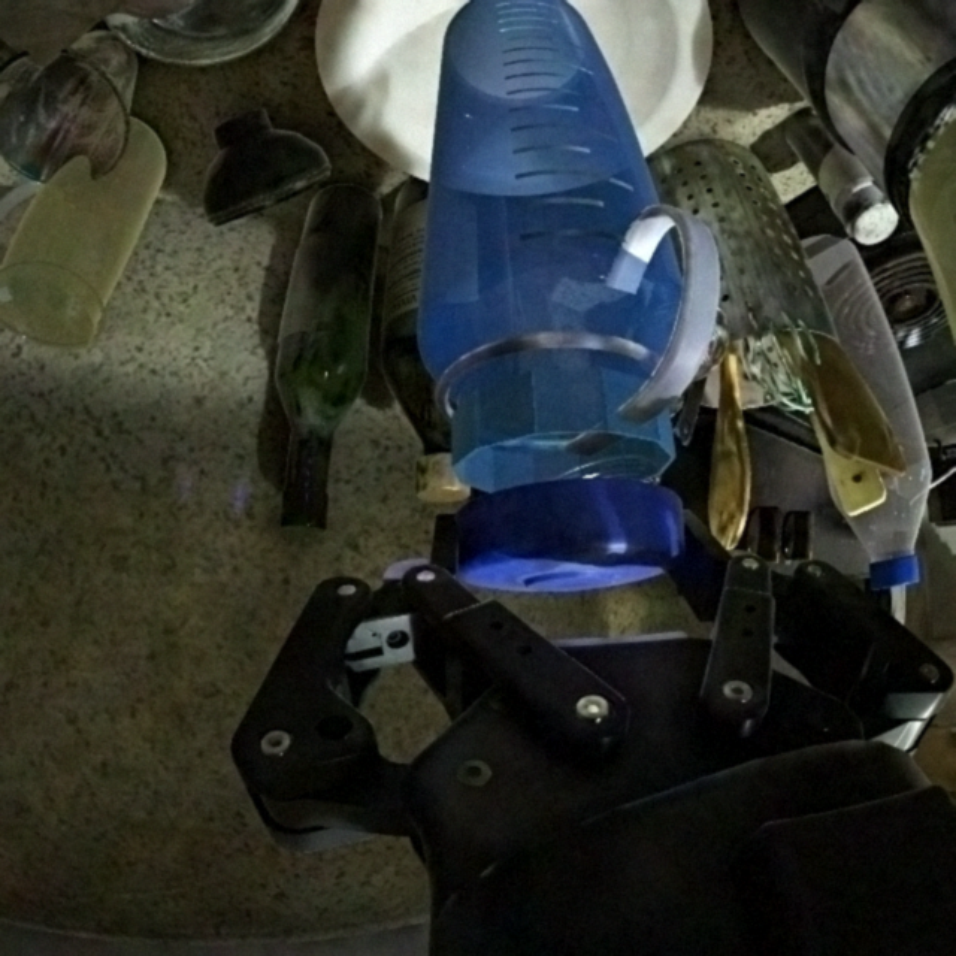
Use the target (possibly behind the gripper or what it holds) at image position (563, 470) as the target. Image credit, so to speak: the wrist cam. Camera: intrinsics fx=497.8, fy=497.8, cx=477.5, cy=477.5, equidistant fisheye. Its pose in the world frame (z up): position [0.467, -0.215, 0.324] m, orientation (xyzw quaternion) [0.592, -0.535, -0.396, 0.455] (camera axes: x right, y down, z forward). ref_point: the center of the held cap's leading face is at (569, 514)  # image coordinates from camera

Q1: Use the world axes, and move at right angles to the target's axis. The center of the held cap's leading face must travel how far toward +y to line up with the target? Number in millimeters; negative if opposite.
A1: 5
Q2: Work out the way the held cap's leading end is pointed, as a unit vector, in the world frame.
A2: [-0.08, -0.02, -1.00]
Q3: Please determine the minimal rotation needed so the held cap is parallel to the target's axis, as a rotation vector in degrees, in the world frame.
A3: [1, -4, 0]
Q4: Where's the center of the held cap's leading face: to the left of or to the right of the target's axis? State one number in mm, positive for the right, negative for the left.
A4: 1
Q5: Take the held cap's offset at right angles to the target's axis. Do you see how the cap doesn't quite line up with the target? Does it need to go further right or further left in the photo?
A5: It needs to go further left.
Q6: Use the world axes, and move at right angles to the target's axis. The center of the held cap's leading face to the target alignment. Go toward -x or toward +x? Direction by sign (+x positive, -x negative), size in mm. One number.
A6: 14
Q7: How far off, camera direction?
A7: 15 mm too far from the camera.
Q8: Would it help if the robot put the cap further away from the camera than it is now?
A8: No
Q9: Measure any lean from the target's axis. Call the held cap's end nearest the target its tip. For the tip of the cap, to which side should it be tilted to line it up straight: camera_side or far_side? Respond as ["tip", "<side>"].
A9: ["tip", "camera_side"]
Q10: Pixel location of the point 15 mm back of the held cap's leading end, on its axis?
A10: (571, 559)
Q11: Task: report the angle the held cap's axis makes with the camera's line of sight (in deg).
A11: 74
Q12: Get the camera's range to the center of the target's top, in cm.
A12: 14.9 cm
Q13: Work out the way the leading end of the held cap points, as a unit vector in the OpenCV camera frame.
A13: [0.00, -0.94, 0.35]
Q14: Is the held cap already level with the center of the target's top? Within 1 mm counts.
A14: No
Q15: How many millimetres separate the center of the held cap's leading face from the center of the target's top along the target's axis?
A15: 10 mm
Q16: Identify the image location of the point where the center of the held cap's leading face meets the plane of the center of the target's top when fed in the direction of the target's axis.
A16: (567, 483)
